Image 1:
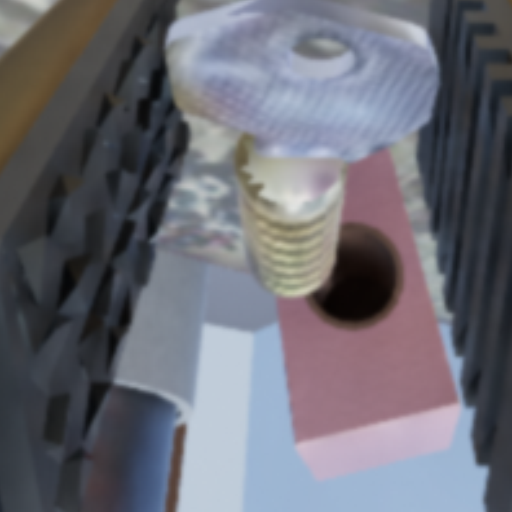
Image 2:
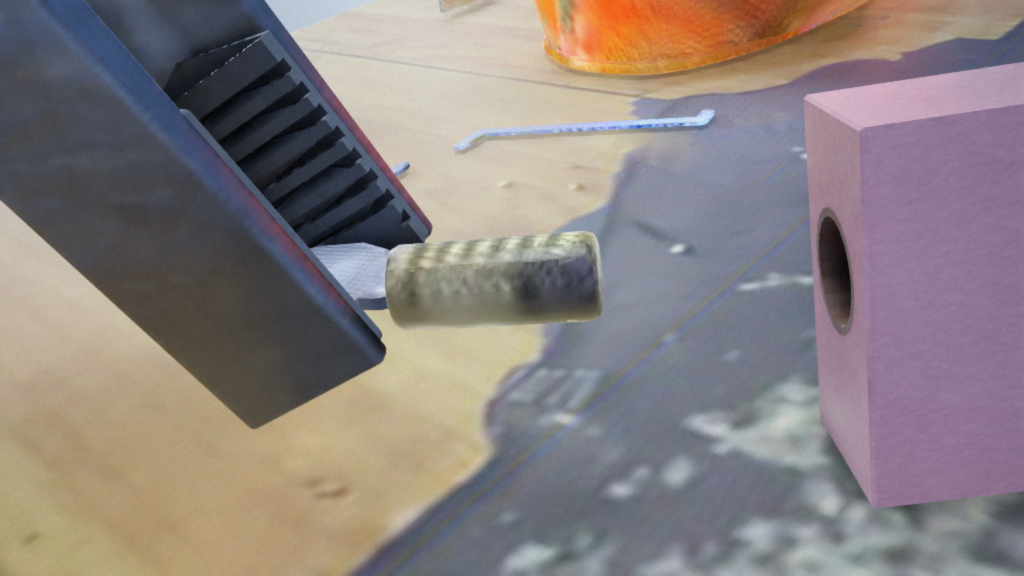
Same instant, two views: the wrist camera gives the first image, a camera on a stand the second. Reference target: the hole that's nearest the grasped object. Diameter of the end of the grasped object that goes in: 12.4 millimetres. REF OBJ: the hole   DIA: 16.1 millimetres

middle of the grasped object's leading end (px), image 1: [290, 253]
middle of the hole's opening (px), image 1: [352, 273]
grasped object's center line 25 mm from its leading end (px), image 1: [291, 169]
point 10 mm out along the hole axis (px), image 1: [349, 252]
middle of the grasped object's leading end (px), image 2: [600, 275]
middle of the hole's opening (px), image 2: [834, 271]
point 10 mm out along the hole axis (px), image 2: [764, 281]
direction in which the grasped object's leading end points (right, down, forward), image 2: [0.98, -0.06, -0.18]
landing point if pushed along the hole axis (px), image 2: [849, 240]
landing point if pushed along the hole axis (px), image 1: [313, 327]

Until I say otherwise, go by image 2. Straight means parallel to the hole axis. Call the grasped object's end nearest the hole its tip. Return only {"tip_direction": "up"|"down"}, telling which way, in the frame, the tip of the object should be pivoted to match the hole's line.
{"tip_direction": "up"}

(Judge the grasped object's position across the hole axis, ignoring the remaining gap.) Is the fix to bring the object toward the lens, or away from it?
Away from the lens, 10.3 mm.

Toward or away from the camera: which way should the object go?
Away from the camera

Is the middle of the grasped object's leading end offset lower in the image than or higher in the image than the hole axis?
higher

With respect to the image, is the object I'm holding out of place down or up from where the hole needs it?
up

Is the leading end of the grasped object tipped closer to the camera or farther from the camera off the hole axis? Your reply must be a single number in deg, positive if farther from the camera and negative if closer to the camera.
-5

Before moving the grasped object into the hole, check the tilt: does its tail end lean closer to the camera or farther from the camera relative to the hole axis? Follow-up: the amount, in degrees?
5 deg farther

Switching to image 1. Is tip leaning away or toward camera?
away

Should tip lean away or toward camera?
toward

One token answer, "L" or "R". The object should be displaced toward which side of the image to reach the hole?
R

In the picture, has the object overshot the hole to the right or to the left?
It has overshot to the left.
